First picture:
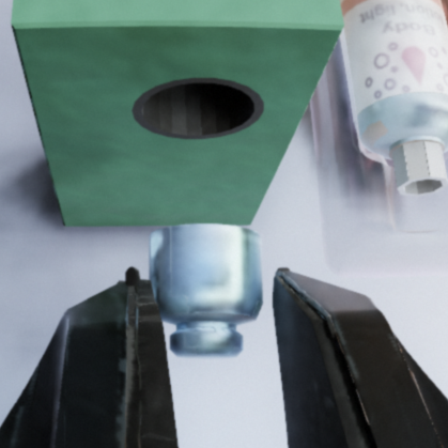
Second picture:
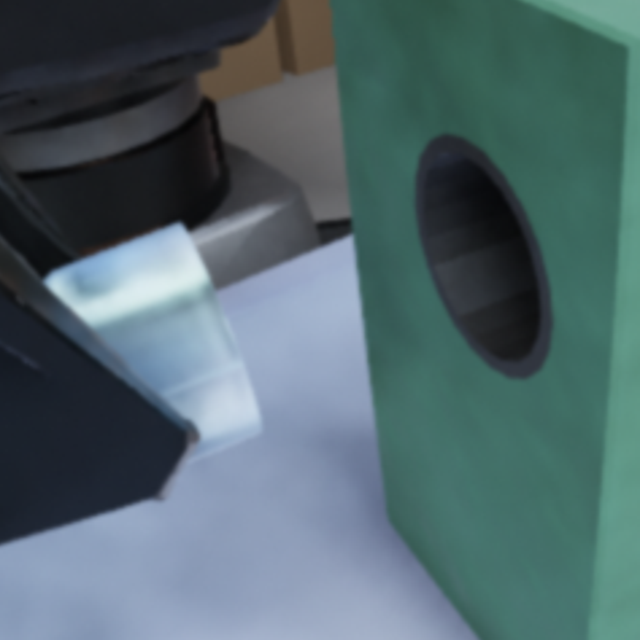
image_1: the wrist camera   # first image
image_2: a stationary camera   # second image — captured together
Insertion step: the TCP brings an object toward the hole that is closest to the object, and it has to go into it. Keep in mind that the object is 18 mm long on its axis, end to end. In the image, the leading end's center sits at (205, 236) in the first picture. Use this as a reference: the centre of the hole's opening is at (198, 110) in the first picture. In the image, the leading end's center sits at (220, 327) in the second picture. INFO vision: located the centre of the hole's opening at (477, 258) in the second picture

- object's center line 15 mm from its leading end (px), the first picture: (206, 334)
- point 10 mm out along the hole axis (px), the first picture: (201, 165)
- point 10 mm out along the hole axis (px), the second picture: (372, 295)
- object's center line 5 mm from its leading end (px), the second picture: (159, 351)
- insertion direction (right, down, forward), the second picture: [0.85, -0.29, 0.44]
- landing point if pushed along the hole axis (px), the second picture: (475, 239)
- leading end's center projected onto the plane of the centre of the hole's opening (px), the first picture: (198, 105)
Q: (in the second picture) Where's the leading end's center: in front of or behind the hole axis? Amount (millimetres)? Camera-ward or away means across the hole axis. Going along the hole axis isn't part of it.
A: in front, 0.9 mm
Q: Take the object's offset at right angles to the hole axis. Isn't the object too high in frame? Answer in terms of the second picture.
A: Yes
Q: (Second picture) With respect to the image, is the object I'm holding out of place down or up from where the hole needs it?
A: up
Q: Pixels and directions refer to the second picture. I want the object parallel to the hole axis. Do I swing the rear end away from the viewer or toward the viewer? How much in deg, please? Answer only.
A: toward, 3°
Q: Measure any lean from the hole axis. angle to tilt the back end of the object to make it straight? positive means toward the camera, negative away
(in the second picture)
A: +3°
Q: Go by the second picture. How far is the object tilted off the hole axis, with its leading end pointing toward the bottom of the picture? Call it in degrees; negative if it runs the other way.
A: -3
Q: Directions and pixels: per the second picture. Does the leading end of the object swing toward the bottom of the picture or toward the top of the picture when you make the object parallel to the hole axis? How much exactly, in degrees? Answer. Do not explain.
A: down, 3°
